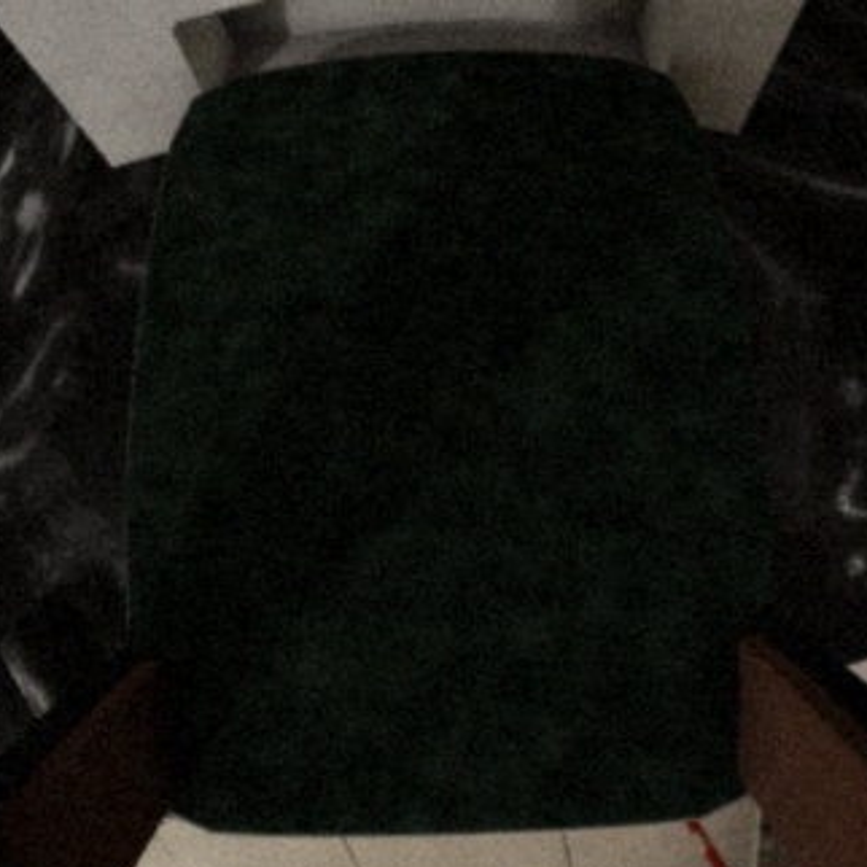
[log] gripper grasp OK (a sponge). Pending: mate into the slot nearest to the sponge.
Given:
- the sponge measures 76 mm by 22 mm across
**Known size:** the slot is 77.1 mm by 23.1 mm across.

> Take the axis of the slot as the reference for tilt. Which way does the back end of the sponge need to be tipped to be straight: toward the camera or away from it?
The back end needs to be tipped toward the camera.
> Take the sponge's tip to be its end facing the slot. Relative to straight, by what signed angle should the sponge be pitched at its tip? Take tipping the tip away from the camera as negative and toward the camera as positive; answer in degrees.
-2°
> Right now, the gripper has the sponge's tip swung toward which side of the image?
Left
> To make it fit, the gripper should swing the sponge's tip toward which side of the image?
Right
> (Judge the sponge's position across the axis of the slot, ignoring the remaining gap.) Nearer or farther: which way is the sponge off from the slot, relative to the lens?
Farther
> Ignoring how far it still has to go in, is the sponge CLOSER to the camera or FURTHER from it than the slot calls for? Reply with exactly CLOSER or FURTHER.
FURTHER
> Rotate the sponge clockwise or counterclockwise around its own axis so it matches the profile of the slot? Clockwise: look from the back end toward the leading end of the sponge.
counterclockwise
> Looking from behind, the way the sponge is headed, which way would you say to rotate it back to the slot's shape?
Counterclockwise.
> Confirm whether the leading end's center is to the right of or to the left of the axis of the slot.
right
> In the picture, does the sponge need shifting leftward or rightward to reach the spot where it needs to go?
It needs shifting leftward.
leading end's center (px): [432, 90]
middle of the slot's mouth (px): [427, 34]
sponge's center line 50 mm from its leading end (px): [440, 345]
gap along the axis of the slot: 7 mm
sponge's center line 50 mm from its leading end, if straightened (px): [428, 339]
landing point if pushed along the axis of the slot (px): [432, 67]
